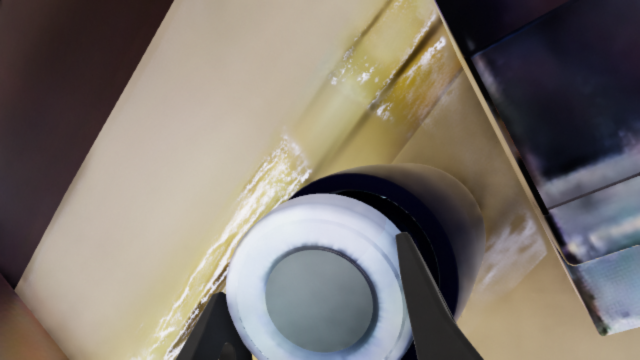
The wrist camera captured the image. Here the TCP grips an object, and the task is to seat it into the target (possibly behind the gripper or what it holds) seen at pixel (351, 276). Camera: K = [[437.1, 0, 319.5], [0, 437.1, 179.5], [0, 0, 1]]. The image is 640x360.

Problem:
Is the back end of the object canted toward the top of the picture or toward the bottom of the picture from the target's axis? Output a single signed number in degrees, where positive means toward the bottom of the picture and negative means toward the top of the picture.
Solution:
9

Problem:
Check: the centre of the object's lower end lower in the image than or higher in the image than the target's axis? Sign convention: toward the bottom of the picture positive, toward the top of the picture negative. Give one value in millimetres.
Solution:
-1.3

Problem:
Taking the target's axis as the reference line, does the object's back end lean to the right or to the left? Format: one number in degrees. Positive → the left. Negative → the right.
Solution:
-11

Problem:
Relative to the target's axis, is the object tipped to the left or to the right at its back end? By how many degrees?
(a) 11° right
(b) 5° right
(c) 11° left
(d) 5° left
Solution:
a

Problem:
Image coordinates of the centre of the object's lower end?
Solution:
(326, 282)

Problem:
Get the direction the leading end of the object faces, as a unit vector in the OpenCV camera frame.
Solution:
[0.21, -0.19, 0.96]

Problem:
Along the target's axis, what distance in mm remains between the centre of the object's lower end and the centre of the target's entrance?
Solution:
15.8 mm

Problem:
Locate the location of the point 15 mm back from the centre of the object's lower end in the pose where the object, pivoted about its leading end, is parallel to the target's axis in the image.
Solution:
(307, 294)

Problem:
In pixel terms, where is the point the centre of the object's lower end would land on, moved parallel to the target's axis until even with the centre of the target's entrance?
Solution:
(343, 271)
